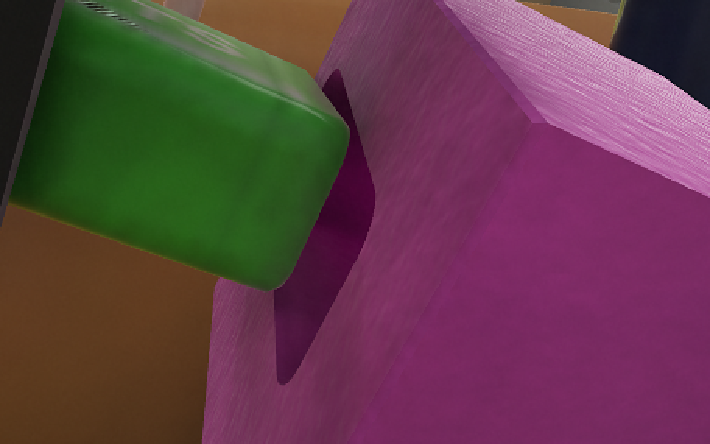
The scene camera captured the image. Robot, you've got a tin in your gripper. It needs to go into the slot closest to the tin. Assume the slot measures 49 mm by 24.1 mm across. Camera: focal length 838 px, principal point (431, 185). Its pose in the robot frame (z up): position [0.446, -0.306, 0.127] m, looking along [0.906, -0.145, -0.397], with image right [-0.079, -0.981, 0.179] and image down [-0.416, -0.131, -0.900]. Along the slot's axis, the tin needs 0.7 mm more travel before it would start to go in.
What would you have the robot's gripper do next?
Twist the tin 10° clockwise, as seen from its back end. Shift the tin 3.4 mm toward the bottom of the picture and 12.6 mm nearer to the camera. Then slide it straight in.
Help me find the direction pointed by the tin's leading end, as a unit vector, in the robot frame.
[0.09, -0.95, -0.31]
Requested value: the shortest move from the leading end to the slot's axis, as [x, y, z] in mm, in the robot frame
[-12.8, -1.9, 1.5]
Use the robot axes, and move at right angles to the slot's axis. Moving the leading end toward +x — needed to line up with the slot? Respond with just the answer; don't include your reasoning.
No
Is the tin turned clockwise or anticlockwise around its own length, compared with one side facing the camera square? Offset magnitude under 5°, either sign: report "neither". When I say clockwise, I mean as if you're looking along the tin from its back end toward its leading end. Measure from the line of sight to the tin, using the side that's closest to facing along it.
Clockwise
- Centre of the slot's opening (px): (312, 202)
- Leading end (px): (297, 168)
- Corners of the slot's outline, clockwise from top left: (336, 58), (381, 212), (277, 406), (270, 196)
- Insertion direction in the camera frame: [0.87, 0.35, 0.35]
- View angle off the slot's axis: 77°
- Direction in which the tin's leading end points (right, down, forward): [0.87, 0.36, 0.34]
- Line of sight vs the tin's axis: 79°
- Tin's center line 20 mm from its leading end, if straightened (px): (154, 113)
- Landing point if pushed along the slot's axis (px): (301, 170)
